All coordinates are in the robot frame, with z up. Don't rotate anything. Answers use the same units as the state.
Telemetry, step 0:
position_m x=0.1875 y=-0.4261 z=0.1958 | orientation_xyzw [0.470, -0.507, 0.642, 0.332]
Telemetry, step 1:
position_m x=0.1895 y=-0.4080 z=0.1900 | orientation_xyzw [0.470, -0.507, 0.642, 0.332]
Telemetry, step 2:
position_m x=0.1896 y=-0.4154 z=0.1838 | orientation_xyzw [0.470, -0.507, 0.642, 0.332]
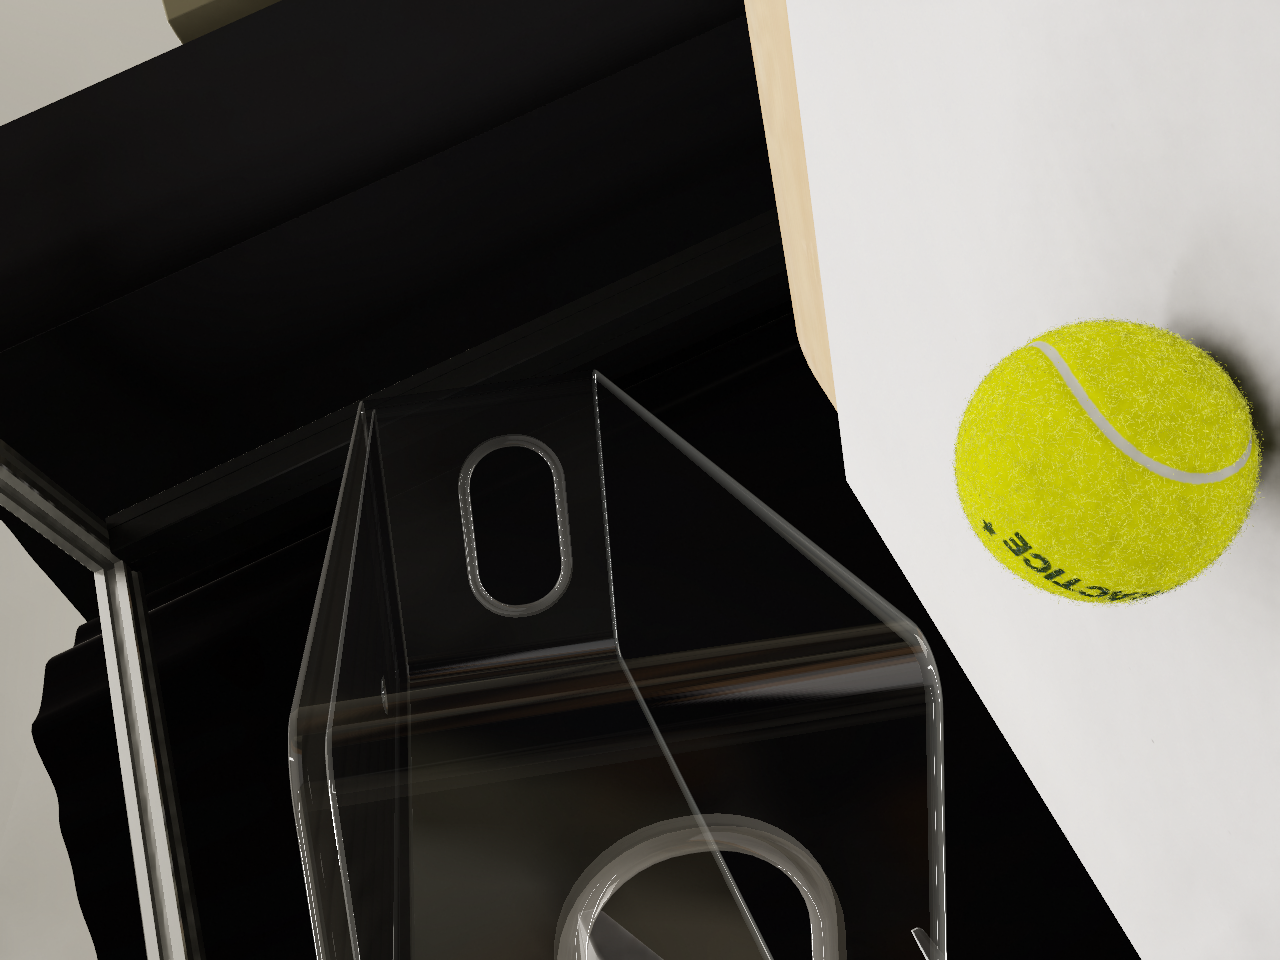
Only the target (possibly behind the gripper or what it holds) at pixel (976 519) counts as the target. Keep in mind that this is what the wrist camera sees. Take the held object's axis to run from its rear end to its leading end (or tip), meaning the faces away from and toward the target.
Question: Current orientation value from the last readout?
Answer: [0.470, -0.507, 0.642, 0.332]
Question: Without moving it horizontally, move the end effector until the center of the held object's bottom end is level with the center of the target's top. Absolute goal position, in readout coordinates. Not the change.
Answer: x=0.1896 y=-0.4154 z=0.1122
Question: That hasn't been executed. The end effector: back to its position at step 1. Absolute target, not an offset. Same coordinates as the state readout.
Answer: x=0.1895 y=-0.4080 z=0.1900
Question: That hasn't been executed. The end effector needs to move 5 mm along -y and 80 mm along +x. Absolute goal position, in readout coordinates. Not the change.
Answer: x=0.2696 y=-0.4204 z=0.1838
